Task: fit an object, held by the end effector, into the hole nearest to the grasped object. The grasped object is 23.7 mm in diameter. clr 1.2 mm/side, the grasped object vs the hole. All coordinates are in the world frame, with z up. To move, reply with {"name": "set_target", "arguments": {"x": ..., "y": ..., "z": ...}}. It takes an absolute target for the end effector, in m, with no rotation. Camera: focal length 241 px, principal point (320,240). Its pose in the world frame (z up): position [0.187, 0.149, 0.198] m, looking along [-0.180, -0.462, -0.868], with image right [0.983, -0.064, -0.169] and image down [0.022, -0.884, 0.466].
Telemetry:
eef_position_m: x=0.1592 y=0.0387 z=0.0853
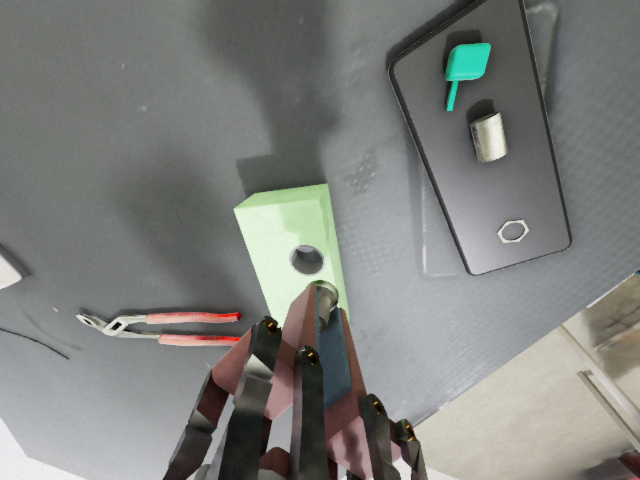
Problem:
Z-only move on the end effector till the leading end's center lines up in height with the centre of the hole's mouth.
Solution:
{"name": "set_target", "arguments": {"x": 0.1592, "y": 0.0387, "z": 0.0566}}
